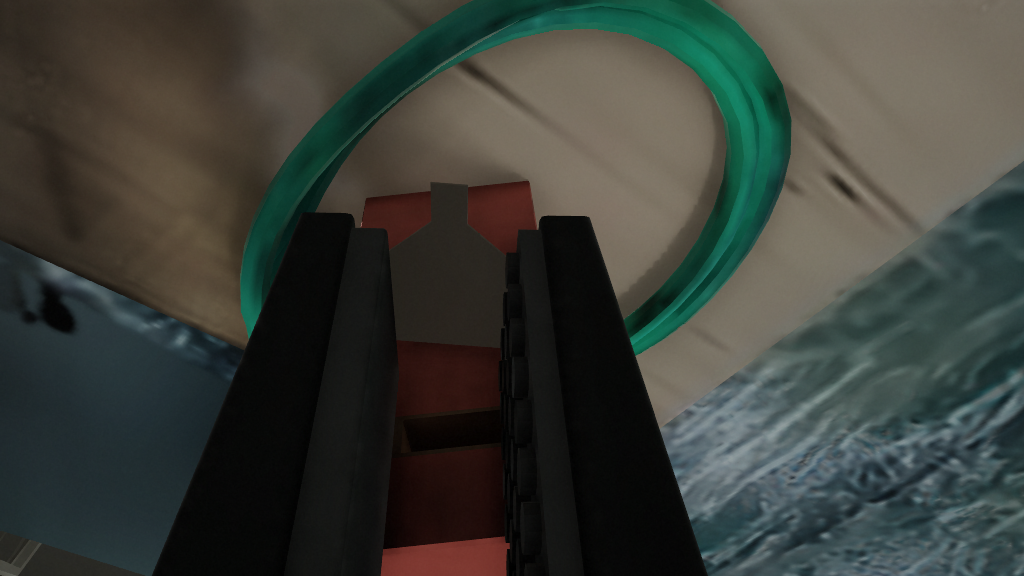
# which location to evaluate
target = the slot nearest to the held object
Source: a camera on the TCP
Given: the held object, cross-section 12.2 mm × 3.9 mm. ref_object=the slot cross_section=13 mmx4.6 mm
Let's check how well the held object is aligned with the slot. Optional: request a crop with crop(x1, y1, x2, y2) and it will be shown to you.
crop(240, 130, 630, 520)
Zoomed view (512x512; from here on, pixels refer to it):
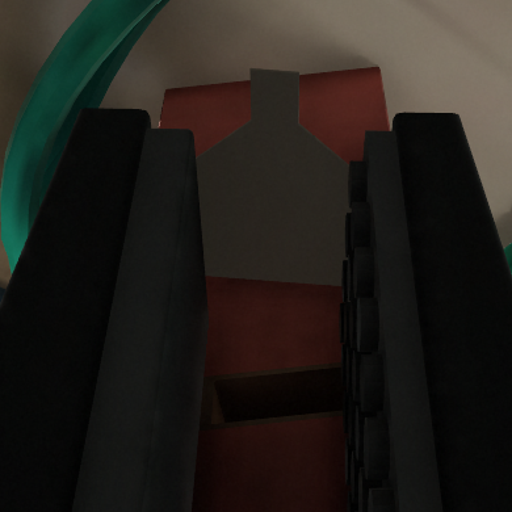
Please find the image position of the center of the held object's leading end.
(272, 296)
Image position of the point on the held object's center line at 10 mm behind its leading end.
(272, 195)
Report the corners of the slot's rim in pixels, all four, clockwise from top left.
(214, 380), (363, 364), (367, 407), (211, 424)
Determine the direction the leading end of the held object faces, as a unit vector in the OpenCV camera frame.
[-0.05, 0.76, 0.64]
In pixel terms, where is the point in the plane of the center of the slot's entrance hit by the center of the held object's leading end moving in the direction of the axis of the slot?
(292, 392)
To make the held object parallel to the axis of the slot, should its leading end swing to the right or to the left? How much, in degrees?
8° right
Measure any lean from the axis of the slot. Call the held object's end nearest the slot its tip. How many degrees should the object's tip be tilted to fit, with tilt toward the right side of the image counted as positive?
8°
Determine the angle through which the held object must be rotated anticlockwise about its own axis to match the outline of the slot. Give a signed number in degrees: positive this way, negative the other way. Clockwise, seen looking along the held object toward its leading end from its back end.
7
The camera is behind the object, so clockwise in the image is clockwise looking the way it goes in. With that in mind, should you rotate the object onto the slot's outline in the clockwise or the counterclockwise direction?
Rotate it in the counterclockwise direction.
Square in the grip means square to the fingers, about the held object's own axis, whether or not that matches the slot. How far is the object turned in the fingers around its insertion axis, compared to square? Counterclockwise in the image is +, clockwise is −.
-6°
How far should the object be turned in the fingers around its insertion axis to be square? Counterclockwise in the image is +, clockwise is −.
6°
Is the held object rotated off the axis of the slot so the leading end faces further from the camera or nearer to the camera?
Further
